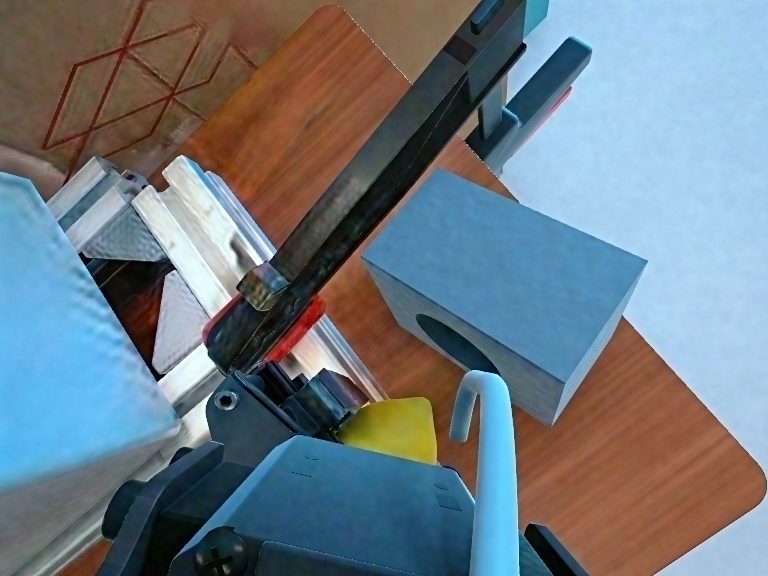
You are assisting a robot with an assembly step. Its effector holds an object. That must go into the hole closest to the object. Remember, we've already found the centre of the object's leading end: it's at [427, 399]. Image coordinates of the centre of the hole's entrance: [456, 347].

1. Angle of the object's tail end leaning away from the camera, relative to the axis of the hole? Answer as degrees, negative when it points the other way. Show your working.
If it were straight, the object would be seen about 85° from end-on
It's seen about 84° from end-on
Its tail end leans 85 - 84 = 1° nearer to the camera, so its leading end points further from the camera
Answer: -1

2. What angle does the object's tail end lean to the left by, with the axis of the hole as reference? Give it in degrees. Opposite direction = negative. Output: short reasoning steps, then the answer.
Leading end at [427, 399]
20 mm back along its center line: [394, 442]
If it were straight, that would be at [394, 442]
The difference has a component of 0.7 px to the left
At about 2.77 px/mm, that's 0.7 / 2.77 = 0.3 mm
Its tail end leans asin(0.3 / 20) = 1° that way, so its leading end points to the right
Answer: 1

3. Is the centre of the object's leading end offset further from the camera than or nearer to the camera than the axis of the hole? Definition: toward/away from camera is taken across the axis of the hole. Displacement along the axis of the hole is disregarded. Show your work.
Leading end at [427, 399], hole at [456, 347]
Gap along the axis ≈ 22.0 mm
Pushed straight in, it lands at [461, 354]
Its miss has a component of 2.7 px further from the camera
Scale that way ≈ 0.56 px/mm
Offset = 2.7 / 0.56 = 4.8 mm
Answer: further
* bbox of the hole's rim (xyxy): [415, 313, 500, 380]
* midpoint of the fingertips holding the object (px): [375, 460]
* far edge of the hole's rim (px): [450, 355]
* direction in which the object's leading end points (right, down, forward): [0.64, -0.74, 0.22]
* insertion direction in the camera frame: [0.63, -0.75, 0.22]
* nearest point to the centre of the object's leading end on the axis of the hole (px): [421, 393]
